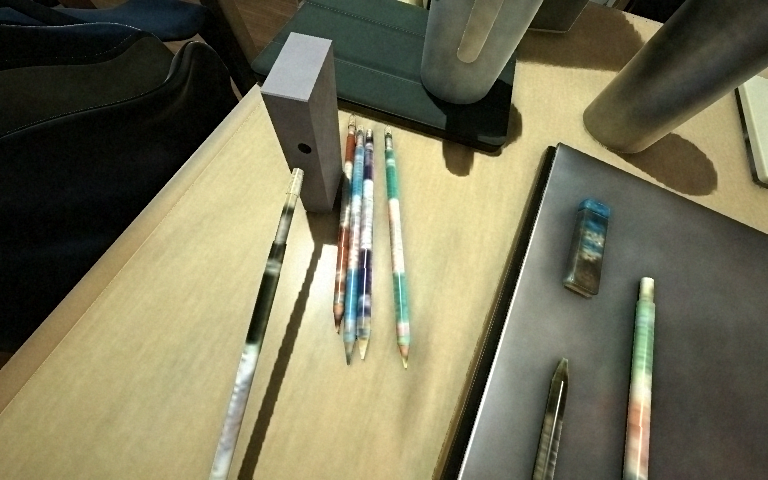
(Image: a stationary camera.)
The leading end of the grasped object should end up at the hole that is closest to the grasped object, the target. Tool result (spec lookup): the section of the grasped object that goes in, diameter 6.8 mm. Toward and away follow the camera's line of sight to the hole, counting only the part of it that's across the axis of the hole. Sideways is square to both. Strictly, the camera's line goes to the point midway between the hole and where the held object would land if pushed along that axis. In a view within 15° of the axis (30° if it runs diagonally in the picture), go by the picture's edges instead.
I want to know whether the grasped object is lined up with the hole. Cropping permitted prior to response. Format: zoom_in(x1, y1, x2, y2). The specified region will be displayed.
zoom_in(250, 120, 350, 220)
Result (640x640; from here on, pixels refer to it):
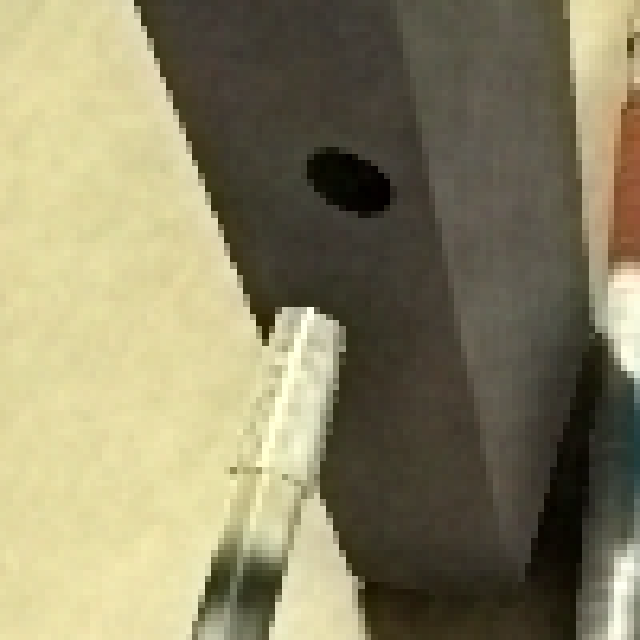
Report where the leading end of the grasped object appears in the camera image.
(313, 317)
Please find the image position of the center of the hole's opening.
(349, 182)
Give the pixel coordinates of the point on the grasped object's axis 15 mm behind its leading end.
(271, 480)
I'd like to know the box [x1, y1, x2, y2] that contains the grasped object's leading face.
[280, 301, 347, 333]
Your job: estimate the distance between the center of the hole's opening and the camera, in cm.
14.7 cm
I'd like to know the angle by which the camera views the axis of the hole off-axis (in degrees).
52°
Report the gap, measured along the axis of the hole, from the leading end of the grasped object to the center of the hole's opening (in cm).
0.73 cm
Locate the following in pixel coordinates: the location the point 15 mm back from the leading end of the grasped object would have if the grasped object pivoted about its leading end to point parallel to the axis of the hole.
(261, 461)
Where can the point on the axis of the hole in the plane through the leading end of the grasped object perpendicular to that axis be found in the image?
(324, 250)
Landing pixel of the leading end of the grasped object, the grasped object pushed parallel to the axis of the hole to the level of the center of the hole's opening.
(337, 252)
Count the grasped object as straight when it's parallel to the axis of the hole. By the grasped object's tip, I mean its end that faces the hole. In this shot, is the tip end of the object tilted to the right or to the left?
It's tilted to the left.
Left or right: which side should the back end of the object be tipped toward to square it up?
Left
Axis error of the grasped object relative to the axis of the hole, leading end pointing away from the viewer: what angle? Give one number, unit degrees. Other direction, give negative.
-12
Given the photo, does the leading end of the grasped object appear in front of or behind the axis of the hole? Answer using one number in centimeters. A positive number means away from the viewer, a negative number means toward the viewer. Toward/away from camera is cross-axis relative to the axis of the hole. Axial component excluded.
0.95
